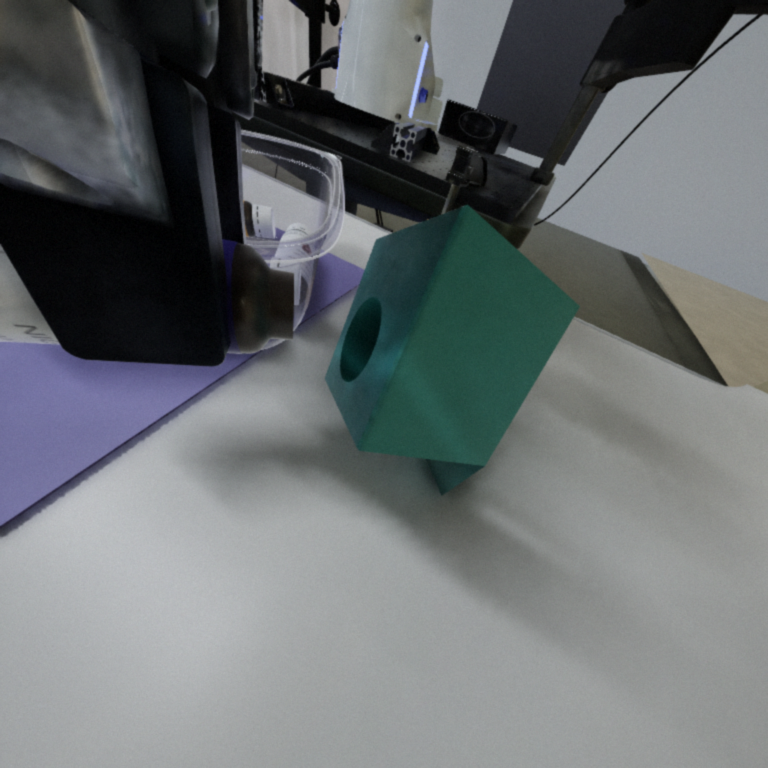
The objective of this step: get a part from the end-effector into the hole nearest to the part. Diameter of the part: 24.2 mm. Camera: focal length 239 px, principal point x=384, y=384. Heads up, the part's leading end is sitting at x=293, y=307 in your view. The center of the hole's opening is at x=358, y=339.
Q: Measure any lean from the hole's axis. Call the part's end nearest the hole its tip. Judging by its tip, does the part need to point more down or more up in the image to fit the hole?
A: down

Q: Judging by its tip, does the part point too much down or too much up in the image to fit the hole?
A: up

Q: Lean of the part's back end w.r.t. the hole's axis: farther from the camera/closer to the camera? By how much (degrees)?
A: farther, 4°

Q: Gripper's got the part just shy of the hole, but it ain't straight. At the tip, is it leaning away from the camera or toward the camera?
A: Toward

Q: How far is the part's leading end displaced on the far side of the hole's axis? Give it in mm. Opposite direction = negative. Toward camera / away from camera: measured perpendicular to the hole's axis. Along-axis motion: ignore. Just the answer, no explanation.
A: -0.7

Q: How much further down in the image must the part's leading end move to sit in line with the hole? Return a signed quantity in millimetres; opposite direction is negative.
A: 1.8

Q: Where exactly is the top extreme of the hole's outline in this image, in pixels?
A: x=373, y=296

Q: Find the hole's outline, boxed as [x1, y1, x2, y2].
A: [340, 297, 381, 381]

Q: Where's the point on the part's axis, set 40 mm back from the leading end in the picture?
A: x=64, y=279

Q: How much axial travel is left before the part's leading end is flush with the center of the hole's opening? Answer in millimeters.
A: 19.1 mm

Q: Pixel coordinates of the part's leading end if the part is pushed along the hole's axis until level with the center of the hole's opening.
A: x=361, y=334

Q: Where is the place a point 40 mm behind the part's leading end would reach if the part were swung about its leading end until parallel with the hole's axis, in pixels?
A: x=49, y=212
